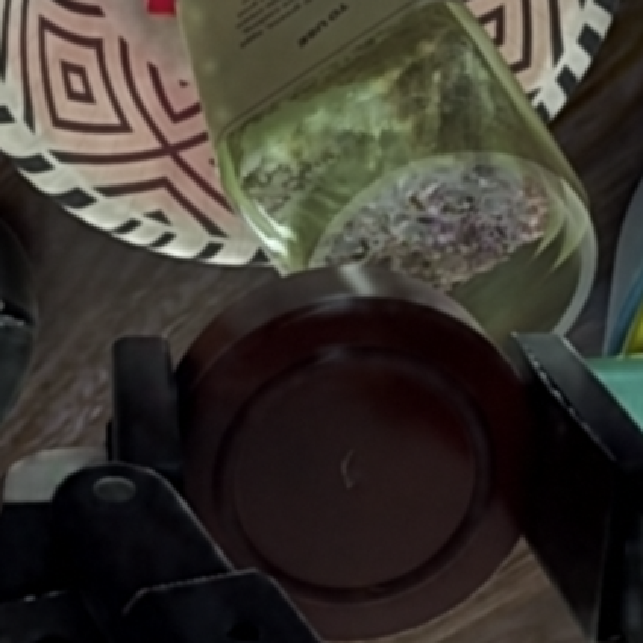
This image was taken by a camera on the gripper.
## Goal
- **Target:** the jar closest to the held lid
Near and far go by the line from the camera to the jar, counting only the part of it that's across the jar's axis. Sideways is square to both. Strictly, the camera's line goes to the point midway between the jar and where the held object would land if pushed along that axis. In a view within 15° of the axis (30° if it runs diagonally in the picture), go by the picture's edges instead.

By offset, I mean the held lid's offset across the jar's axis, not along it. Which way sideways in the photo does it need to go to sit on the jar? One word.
right
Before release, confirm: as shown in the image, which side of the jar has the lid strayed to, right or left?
Left
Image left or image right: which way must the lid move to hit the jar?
Image right
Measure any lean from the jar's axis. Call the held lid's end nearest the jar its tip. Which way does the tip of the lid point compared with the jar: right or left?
Left
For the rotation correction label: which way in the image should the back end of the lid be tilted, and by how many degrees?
Left, 4°
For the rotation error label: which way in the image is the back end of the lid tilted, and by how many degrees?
Right, 4°
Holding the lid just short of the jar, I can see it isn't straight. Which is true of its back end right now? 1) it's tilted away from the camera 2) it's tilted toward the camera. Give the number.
2
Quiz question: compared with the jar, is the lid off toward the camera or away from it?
Away from it
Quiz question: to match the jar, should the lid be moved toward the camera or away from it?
Toward it
